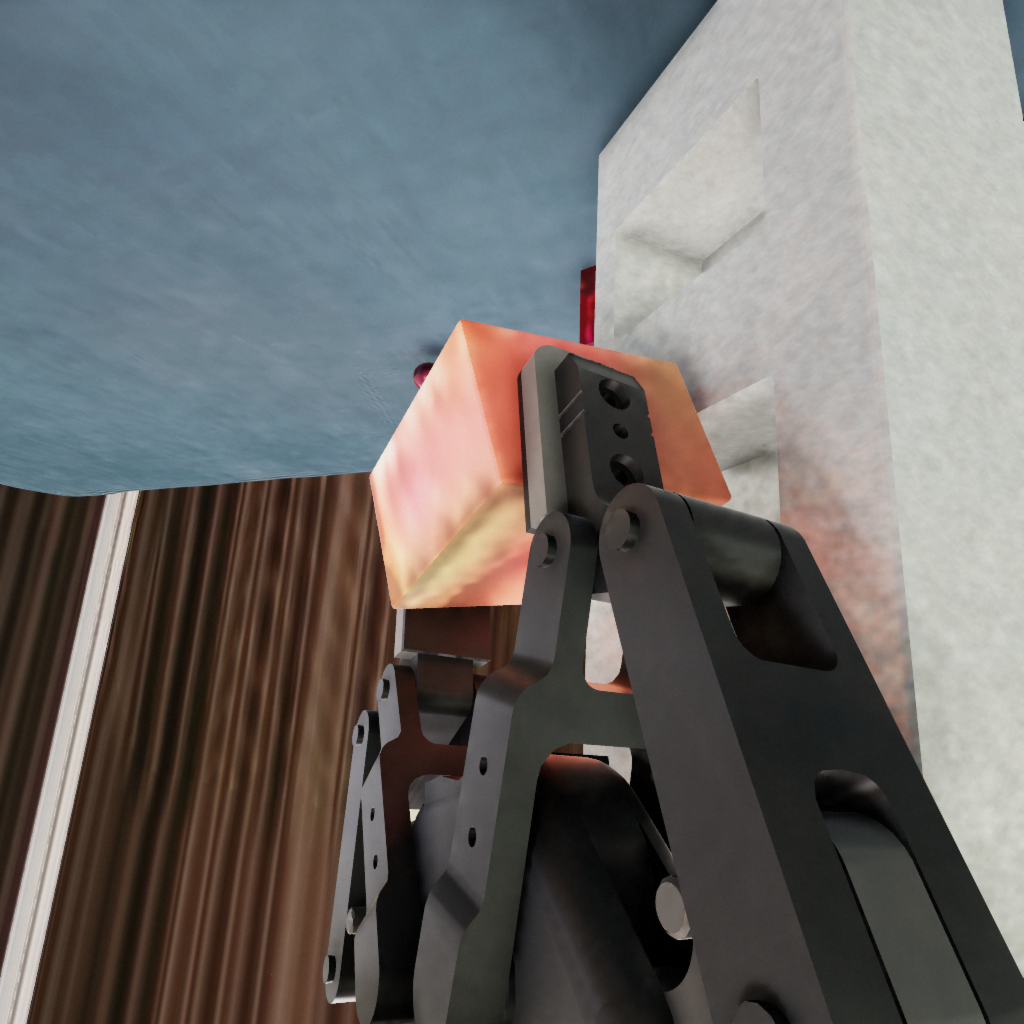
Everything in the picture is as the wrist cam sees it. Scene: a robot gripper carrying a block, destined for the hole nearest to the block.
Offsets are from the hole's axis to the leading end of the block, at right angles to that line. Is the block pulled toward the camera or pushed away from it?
pushed
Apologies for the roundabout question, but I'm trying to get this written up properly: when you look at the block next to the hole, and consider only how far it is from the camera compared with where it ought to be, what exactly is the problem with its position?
It's too far from the camera
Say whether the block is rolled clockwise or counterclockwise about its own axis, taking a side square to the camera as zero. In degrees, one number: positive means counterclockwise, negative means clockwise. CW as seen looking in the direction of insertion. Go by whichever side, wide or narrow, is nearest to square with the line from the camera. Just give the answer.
32
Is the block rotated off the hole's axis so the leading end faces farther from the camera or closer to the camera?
Farther
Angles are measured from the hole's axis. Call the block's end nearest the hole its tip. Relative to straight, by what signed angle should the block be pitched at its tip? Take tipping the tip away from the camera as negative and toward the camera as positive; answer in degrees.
+9°
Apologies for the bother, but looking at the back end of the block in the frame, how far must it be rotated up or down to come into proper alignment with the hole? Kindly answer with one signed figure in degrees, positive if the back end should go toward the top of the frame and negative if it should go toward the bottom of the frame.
+6°
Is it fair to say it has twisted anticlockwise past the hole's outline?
Yes
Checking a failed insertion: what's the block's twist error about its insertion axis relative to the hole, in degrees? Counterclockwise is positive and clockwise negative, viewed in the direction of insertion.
17°
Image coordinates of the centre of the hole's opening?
(679, 500)
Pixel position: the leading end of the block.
(628, 492)
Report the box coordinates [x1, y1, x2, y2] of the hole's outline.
[609, 373, 783, 596]
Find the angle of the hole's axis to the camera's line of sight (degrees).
53°
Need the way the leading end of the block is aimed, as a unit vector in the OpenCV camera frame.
[0.85, 0.02, 0.52]
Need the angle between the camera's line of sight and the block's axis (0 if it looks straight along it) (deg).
49°
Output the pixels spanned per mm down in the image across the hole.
4.2
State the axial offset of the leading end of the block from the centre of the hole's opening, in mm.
6 mm
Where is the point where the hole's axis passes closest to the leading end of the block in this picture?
(657, 496)
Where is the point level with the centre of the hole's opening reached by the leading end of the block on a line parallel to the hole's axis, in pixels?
(648, 496)
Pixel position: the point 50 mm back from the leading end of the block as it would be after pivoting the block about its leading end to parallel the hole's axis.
(440, 455)
